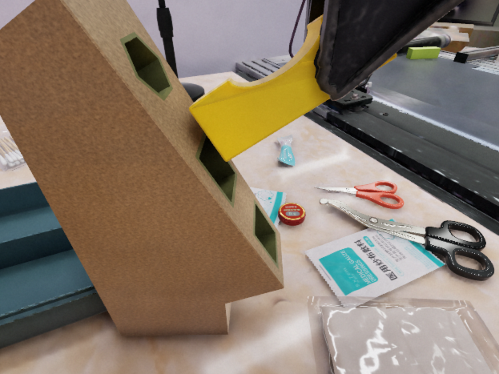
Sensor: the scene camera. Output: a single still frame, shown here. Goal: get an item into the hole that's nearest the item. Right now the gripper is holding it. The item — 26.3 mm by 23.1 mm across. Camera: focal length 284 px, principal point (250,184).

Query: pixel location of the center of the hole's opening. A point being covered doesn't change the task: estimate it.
(219,166)
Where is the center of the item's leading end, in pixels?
(209,130)
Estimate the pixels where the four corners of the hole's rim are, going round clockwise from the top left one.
(207,132), (235,173), (231,202), (198,158)
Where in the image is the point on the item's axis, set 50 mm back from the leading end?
(311,64)
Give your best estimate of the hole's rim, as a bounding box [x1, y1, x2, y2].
[198, 132, 235, 202]
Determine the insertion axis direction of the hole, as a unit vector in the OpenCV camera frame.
[-0.89, 0.35, 0.30]
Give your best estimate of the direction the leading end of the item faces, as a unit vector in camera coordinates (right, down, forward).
[-0.85, 0.50, 0.18]
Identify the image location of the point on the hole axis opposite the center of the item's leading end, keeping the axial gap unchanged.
(230,162)
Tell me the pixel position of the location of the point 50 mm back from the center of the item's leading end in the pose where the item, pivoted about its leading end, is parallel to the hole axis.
(319,77)
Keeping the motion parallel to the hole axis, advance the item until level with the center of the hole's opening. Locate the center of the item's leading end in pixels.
(198,135)
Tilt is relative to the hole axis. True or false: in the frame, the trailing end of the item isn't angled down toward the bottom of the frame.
True
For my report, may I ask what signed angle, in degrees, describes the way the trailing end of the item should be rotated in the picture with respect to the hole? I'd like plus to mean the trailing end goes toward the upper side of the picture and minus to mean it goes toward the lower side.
-7°
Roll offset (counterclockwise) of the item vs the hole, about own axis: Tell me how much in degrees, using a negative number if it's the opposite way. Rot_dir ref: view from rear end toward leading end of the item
-10
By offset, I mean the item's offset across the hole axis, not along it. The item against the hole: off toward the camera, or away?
toward the camera
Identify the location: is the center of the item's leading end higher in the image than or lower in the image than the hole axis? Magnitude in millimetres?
higher, 17 mm
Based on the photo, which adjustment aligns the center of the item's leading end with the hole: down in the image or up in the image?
down
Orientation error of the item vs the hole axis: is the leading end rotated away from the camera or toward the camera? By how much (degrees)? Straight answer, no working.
toward, 8 deg
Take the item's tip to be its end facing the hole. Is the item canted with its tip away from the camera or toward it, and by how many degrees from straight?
Tip toward the camera, 8°
